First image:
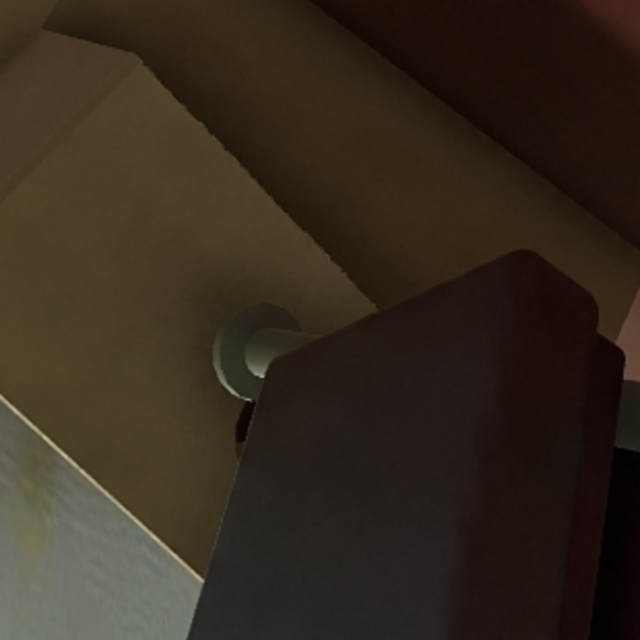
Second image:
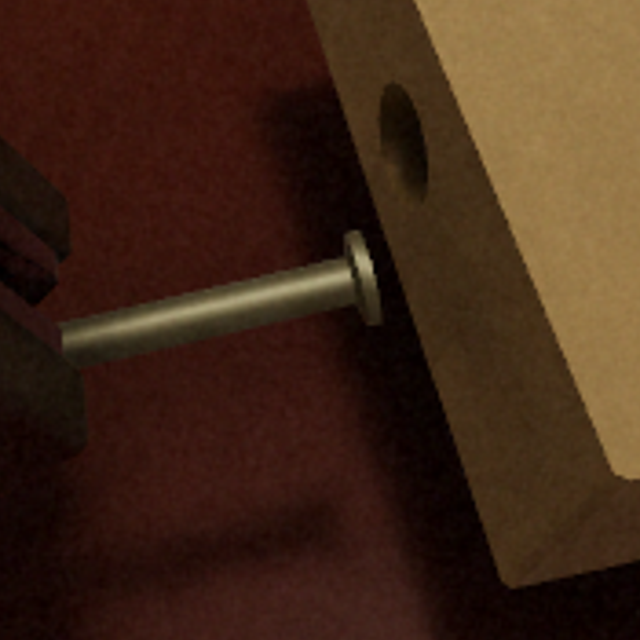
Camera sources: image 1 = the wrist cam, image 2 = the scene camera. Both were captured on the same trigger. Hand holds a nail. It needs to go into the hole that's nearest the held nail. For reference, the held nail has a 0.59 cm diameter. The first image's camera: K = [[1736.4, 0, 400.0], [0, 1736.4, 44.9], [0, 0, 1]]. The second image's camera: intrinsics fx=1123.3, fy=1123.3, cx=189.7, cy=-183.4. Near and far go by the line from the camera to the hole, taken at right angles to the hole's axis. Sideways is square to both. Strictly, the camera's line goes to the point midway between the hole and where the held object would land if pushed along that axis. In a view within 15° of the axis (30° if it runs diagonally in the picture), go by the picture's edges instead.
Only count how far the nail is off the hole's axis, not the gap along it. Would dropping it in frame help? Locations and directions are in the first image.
Yes
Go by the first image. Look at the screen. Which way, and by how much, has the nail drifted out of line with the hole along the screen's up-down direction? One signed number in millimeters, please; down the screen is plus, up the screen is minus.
-7.0 mm
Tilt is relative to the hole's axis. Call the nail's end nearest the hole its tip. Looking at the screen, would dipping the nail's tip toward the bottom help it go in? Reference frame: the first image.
No
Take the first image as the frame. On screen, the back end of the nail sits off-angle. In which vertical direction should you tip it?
Down
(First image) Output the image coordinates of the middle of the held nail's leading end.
(256, 351)
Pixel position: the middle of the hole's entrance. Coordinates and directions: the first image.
(301, 431)
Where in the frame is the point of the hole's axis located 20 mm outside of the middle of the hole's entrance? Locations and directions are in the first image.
(431, 529)
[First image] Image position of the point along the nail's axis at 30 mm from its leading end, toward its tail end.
(557, 402)
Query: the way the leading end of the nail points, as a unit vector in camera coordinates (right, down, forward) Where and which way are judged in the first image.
[-0.54, 0.07, 0.84]
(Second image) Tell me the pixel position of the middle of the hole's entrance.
(402, 145)
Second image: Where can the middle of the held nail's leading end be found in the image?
(368, 275)
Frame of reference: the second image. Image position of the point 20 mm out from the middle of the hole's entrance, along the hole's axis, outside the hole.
(131, 181)
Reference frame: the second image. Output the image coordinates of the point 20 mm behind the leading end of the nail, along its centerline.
(77, 343)
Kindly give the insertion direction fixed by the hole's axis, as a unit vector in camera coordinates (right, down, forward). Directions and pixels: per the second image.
[0.98, -0.07, 0.20]
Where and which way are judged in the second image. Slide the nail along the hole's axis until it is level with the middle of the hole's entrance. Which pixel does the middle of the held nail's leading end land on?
(438, 264)
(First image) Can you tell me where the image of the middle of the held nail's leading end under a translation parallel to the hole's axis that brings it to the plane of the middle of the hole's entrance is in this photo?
(230, 333)
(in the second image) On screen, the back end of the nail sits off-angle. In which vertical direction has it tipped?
Down
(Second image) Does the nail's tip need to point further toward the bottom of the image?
Yes
